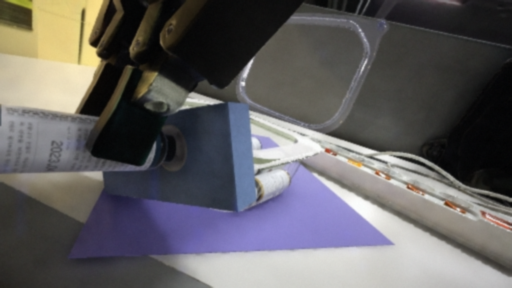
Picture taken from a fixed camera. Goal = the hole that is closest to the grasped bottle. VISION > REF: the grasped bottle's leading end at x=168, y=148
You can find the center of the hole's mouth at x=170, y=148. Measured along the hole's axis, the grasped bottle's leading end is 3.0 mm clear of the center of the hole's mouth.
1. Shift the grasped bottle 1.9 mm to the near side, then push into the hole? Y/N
No. That move goes the wrong way. Tilt the grasped bottle's rear end 10.5° toward the bottom of the picture and 6.5° to the near side, pivoting on its leading end. Move the grasped bottle 1.9 mm to the far side. Then push it straight in.
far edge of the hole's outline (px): x=156, y=150
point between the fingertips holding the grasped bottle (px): x=102, y=148
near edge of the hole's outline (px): x=185, y=146
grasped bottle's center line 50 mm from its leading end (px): x=49, y=141
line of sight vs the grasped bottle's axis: 58.7°
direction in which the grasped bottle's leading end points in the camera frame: [0.60, 0.07, 0.80]
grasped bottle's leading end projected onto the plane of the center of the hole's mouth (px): x=172, y=147
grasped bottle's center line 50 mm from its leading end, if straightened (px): x=56, y=164
